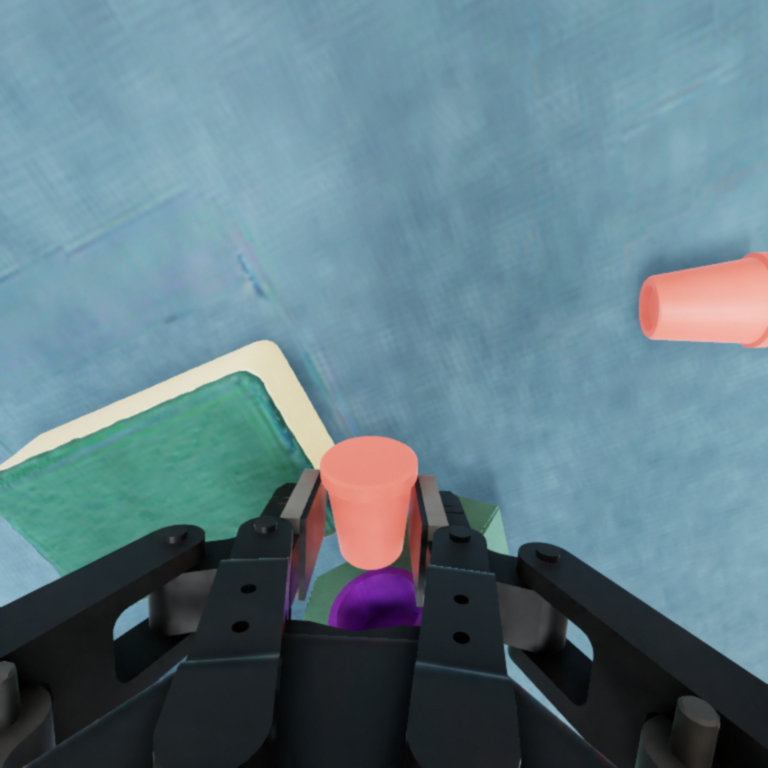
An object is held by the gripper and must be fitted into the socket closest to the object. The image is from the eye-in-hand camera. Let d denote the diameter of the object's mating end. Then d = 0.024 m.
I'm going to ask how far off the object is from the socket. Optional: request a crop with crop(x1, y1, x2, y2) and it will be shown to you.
crop(210, 460, 490, 740)
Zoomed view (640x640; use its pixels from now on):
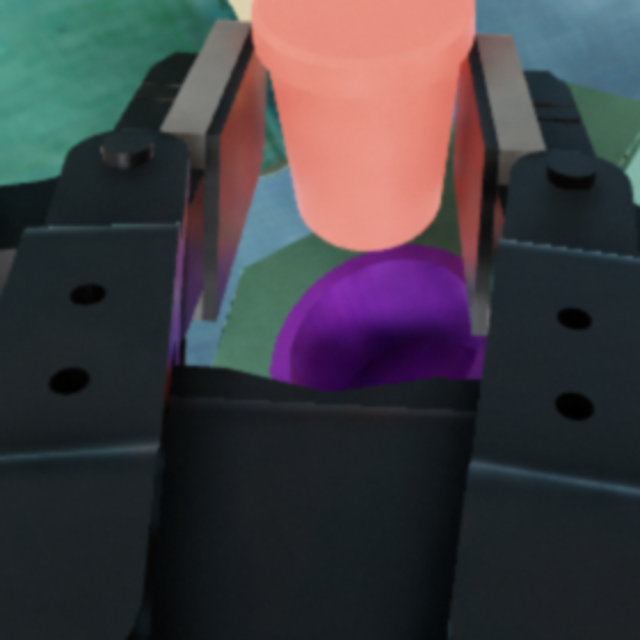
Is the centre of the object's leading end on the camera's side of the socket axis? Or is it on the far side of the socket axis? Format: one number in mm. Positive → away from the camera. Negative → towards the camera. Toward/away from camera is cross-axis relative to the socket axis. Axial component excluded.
10.7
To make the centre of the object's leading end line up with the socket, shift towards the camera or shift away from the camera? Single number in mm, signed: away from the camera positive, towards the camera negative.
-10.7
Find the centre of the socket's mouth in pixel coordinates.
(384, 340)
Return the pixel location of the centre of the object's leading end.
(369, 200)
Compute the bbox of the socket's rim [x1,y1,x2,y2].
[289, 259, 481, 433]
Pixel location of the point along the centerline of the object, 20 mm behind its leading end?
(365, 85)
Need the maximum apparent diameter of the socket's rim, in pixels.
203
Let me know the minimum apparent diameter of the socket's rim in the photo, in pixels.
160
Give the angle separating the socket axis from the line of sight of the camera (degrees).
42
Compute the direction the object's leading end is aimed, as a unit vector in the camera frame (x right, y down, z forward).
[0.01, 0.92, 0.40]
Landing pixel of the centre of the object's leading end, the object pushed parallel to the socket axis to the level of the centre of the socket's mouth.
(395, 270)
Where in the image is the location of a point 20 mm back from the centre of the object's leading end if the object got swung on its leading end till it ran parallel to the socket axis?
(329, 92)
